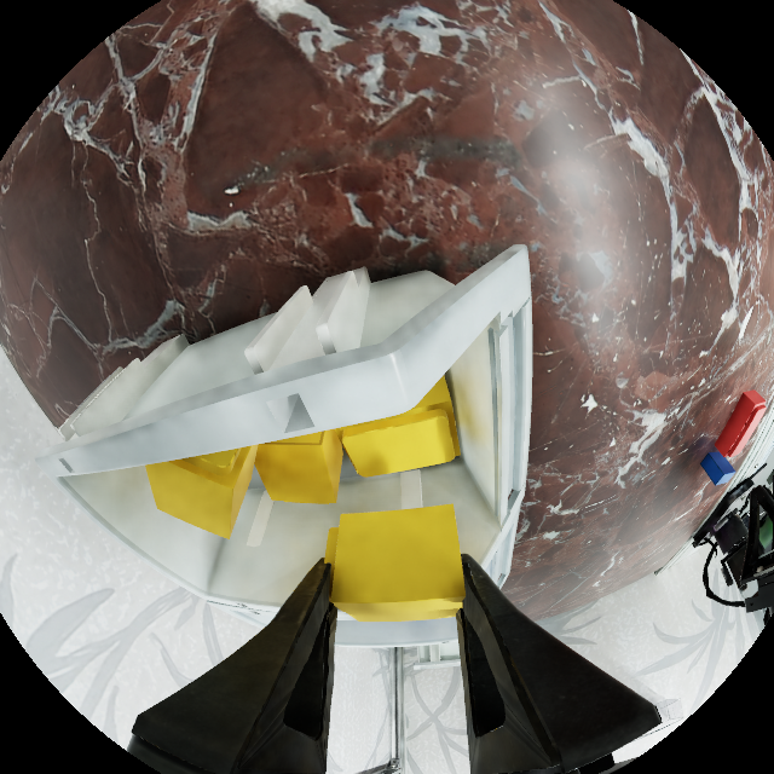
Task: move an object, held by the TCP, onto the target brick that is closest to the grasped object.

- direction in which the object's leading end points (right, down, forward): [0.01, -0.59, 0.81]
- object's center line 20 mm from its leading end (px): (403, 580)
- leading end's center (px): (402, 530)
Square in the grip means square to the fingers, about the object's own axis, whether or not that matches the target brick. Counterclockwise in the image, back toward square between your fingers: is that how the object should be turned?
No
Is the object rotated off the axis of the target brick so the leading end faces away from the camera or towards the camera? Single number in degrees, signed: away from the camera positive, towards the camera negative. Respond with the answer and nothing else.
-1
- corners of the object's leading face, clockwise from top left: (340, 513), (453, 502), (454, 542), (362, 550)
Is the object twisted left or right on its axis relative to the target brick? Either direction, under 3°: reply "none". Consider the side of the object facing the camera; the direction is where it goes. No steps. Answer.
right
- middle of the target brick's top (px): (400, 450)
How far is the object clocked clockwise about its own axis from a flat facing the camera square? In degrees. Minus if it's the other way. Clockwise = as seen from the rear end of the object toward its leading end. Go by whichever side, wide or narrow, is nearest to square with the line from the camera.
-7
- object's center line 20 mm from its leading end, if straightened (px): (404, 580)
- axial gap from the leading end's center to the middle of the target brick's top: 29.6 mm
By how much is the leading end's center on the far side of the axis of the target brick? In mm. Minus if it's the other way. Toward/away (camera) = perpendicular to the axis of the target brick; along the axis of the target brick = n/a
13.0
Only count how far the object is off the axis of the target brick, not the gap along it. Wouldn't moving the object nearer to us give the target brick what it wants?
Yes
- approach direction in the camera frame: [0.00, -0.57, 0.82]
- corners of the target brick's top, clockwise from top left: (338, 437), (447, 414), (456, 461), (360, 479)
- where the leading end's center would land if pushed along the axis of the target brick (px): (400, 471)
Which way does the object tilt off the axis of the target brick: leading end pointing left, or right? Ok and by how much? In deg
1° right
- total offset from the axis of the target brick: 13.0 mm
